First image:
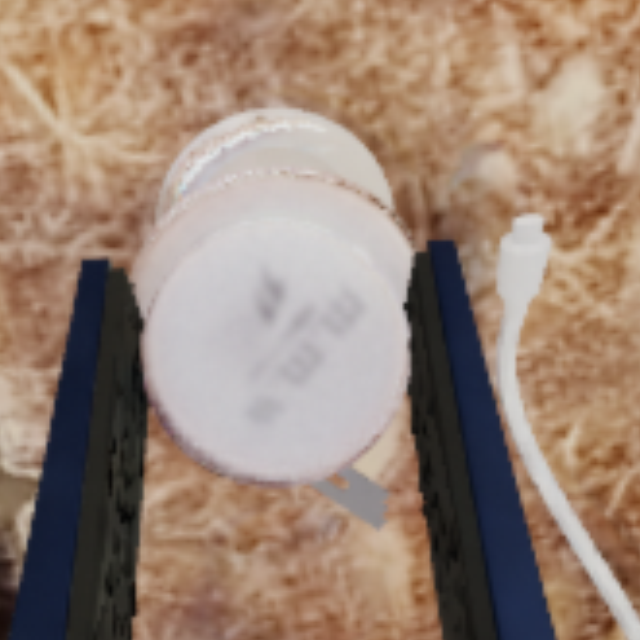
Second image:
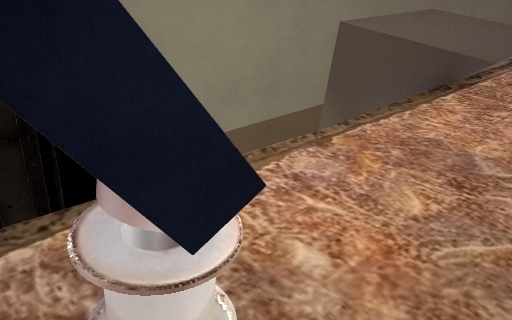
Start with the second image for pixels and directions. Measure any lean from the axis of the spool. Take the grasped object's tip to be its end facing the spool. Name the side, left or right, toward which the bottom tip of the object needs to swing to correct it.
right
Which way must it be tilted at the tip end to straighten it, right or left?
right
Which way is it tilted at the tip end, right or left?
left
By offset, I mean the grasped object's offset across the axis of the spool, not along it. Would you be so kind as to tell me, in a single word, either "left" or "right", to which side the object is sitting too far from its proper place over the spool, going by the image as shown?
right
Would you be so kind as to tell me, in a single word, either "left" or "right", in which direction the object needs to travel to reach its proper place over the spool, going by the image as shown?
left
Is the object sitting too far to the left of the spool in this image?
No
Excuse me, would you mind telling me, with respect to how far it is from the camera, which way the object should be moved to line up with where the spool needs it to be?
Nearer the camera
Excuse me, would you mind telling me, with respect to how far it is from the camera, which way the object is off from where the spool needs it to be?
Too far from the camera
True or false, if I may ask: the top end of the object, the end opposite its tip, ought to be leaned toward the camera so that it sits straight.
True
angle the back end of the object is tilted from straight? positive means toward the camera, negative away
-5°
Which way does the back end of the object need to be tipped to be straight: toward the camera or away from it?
The back end needs to be tipped toward the camera.
